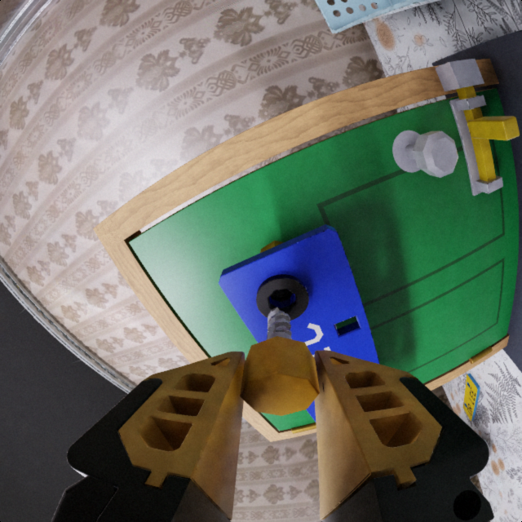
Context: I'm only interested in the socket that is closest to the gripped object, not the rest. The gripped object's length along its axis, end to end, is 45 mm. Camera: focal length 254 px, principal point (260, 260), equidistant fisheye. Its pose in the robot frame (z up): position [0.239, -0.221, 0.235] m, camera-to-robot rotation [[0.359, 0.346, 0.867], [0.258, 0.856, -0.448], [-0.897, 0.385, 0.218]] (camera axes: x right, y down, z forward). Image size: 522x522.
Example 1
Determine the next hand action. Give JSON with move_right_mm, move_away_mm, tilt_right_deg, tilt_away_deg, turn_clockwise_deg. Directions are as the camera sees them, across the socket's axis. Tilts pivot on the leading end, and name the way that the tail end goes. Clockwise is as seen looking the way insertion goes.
{"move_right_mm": 1.9, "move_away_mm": -5.8, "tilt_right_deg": 1, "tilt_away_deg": 0, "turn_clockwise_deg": 0}
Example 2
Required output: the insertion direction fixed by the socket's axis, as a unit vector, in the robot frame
[0.66, -0.75, 0.00]
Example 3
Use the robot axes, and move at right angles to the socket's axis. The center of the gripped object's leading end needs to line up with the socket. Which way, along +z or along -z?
-z
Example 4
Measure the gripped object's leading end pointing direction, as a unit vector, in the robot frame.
[0.66, -0.75, -0.01]
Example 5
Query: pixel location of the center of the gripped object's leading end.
(278, 315)
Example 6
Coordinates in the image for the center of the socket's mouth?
(282, 301)
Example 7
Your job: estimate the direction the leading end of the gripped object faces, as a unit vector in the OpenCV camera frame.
[0.05, -0.42, 0.91]
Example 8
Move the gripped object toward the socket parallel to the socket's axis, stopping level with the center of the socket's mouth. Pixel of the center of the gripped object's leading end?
(278, 311)
